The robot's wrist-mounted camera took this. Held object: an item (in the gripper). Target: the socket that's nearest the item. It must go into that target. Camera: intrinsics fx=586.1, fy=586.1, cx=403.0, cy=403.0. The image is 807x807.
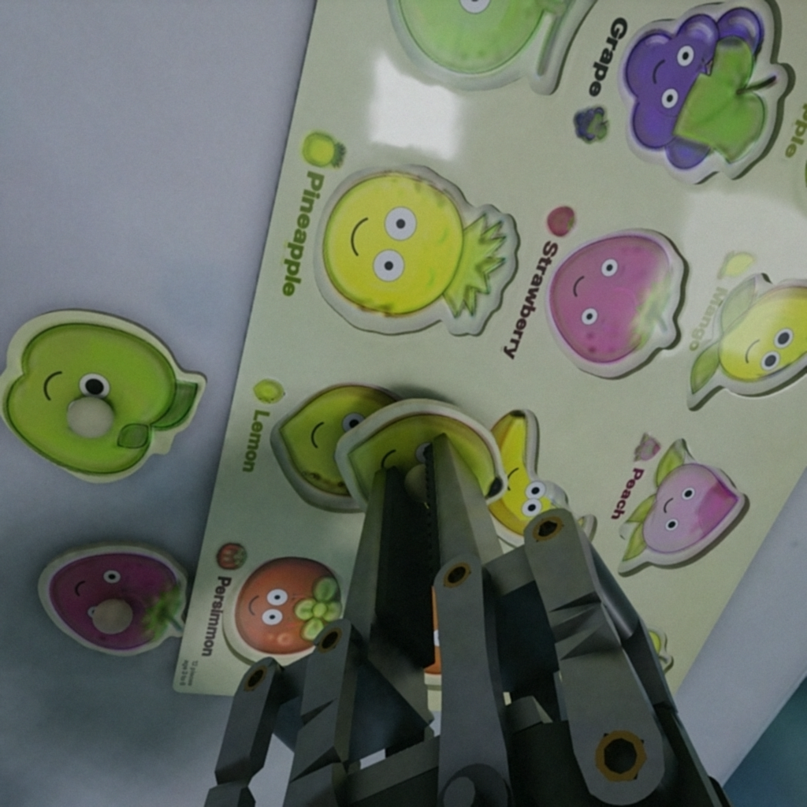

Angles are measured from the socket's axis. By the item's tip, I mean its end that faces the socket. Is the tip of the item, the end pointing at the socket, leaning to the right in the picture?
Yes
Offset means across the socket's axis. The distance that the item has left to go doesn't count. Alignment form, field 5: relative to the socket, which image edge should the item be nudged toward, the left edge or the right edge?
Left edge
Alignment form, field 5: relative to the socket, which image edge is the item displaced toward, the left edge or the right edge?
Right edge
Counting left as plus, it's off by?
-20.0 mm
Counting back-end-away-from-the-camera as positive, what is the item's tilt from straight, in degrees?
3 degrees
